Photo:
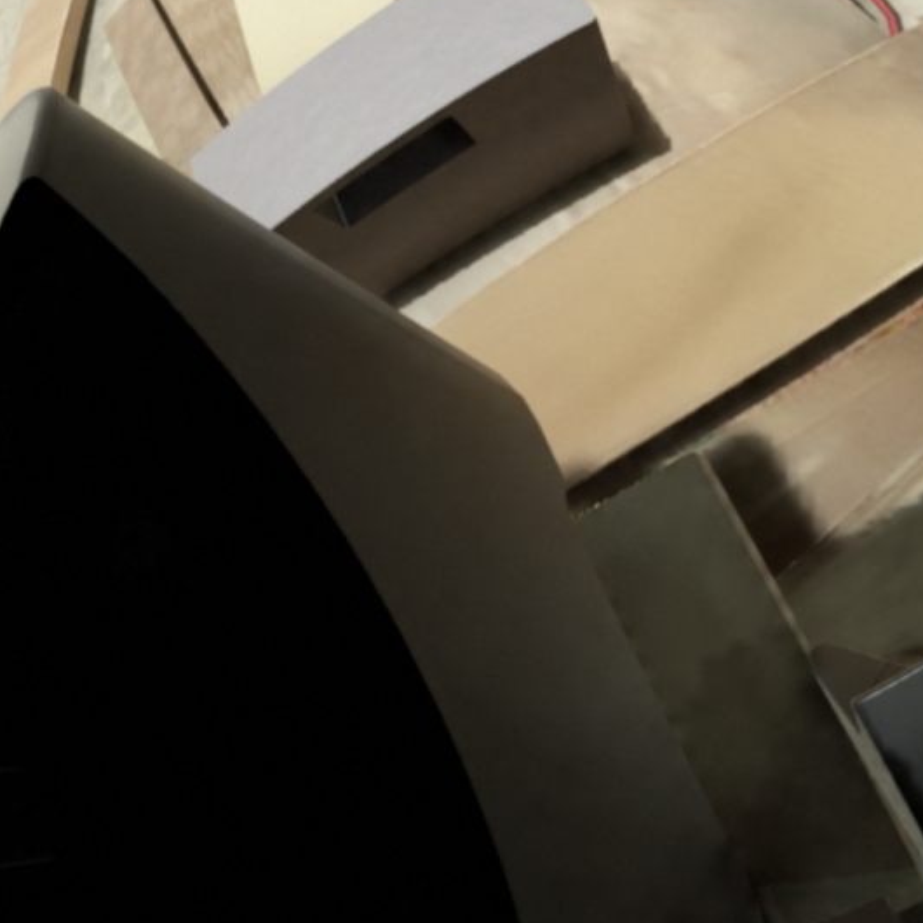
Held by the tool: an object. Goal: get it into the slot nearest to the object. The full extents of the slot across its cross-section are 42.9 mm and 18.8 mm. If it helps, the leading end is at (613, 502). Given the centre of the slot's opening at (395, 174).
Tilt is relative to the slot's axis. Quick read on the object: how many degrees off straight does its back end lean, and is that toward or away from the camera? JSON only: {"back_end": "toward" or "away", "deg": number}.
{"back_end": "toward", "deg": 11}
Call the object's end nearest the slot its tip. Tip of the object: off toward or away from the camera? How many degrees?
Away, 11°
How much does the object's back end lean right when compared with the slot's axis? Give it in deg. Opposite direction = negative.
-1
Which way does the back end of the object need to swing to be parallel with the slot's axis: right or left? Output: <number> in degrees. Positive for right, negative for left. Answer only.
+1
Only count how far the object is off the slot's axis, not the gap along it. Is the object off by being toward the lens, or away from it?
Toward the lens, 9.5 mm.
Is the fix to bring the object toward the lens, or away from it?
Away from the lens, 9.5 mm.
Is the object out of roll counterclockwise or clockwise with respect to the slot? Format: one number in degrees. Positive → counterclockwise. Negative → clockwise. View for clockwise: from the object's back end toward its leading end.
+1
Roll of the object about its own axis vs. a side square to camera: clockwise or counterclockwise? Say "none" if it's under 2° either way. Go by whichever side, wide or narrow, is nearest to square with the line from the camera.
counterclockwise
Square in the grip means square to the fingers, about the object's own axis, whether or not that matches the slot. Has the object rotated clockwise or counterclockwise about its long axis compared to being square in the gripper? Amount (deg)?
clockwise, 1°
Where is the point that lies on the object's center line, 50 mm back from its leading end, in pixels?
(724, 709)
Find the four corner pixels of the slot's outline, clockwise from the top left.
(310, 211), (451, 114), (477, 143), (348, 228)
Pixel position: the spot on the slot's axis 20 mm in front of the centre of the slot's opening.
(423, 237)
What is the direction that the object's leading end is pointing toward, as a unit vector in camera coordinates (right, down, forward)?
[-0.46, -0.84, 0.28]
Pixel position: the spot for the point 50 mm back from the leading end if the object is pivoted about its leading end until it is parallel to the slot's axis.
(719, 696)
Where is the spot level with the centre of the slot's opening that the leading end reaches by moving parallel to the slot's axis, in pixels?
(427, 137)
